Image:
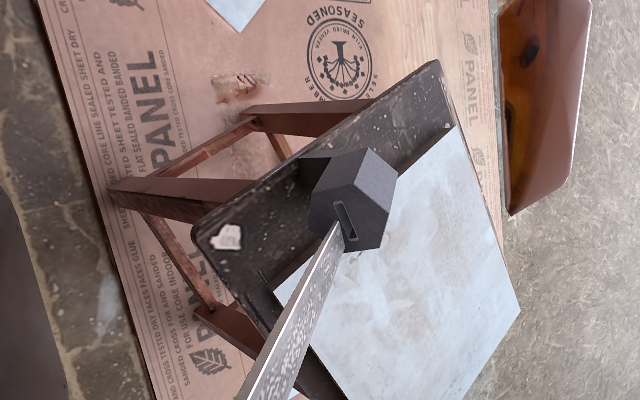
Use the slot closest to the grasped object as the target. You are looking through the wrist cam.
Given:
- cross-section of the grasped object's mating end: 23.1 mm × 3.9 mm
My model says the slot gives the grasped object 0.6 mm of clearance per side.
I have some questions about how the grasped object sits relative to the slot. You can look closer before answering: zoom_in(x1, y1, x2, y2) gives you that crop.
zoom_in(250, 170, 420, 340)
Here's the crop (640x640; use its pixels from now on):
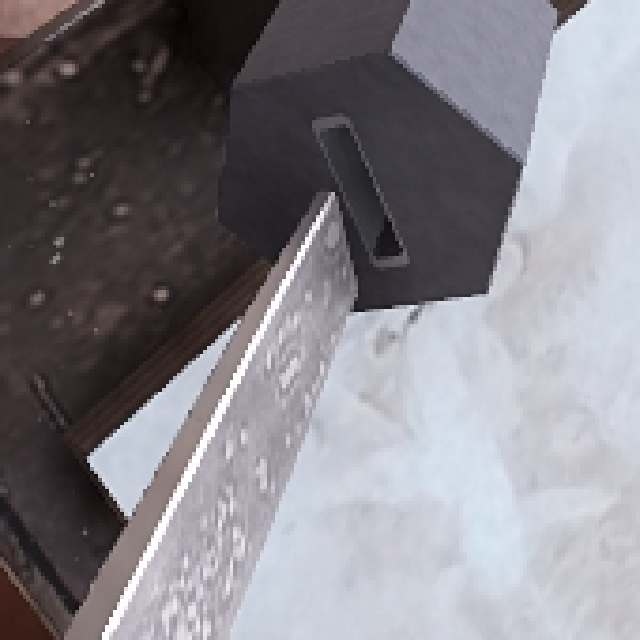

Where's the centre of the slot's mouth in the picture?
x=361, y=194

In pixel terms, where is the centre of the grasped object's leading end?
x=337, y=242

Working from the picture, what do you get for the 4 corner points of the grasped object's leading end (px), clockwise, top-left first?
x=315, y=190, x=335, y=191, x=359, y=292, x=340, y=291

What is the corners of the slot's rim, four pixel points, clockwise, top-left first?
x=317, y=131, x=348, y=124, x=404, y=254, x=373, y=259

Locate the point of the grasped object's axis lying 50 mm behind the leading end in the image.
x=220, y=498

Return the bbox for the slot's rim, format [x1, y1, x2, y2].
[317, 124, 404, 259]

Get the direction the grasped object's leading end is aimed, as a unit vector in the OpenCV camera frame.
[0.33, -0.56, 0.76]

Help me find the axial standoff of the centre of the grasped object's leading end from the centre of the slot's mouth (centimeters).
0.52 cm

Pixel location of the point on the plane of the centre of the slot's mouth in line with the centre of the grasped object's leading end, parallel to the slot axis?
x=345, y=222

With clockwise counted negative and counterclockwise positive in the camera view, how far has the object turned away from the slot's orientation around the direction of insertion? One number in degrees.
-11.0°

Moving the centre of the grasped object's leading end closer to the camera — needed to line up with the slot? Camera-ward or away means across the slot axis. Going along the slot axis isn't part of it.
Yes

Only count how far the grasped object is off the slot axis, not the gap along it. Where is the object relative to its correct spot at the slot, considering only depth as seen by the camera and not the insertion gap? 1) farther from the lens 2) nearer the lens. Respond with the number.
1

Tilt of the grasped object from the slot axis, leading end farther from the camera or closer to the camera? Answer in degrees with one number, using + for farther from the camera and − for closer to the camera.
-4.0

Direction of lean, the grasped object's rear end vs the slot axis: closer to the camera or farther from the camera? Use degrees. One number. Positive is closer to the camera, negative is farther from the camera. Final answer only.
-4.0

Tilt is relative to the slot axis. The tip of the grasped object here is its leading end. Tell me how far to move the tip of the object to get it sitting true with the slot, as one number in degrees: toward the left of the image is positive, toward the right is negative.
2.5°

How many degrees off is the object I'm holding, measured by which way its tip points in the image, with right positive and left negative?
2.5°
